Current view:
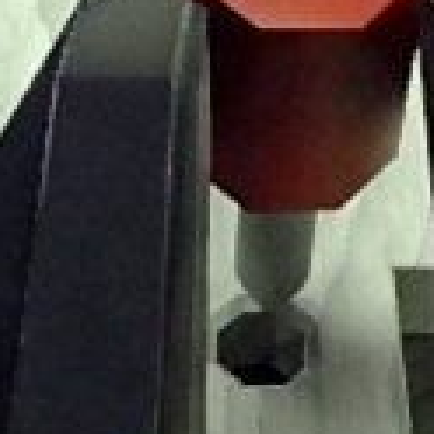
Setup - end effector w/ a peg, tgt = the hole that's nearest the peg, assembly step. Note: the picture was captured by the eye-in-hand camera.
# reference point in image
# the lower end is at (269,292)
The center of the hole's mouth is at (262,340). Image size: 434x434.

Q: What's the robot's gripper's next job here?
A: Tilt the peg's upper end 8° farther from the camera, pivoting on its lower end. Shift the peg 3.4 mm closer to the camera. Then slide it straight in.

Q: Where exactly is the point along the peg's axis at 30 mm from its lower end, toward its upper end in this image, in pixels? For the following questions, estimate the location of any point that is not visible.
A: (291,62)

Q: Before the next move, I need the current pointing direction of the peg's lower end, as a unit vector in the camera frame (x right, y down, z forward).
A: [-0.01, 0.65, 0.76]

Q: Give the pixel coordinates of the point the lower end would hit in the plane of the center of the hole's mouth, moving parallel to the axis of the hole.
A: (268,307)

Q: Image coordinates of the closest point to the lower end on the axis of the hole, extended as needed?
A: (264,326)
